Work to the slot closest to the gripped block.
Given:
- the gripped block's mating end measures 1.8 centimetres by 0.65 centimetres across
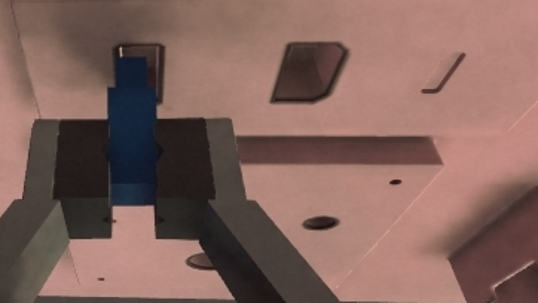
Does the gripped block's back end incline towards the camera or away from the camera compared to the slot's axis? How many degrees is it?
0 degrees
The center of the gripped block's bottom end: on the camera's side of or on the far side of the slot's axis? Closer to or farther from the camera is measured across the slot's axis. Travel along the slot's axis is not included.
Camera's side
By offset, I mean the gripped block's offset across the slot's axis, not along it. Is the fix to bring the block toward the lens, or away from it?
Away from the lens, 1.8 mm.
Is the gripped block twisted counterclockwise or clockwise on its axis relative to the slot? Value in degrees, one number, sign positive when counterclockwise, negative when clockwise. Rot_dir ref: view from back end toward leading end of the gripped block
1
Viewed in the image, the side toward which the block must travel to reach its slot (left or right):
Right
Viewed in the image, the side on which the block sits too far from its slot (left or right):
Left
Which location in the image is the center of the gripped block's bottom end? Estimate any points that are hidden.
[132, 82]
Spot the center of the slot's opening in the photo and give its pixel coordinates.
[139, 76]
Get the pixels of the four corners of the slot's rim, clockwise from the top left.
[119, 47], [160, 46], [158, 102], [122, 102]
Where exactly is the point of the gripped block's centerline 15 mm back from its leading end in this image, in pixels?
[133, 143]
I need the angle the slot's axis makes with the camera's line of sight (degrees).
52
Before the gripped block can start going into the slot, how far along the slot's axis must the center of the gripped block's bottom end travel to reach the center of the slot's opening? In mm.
3.0 mm
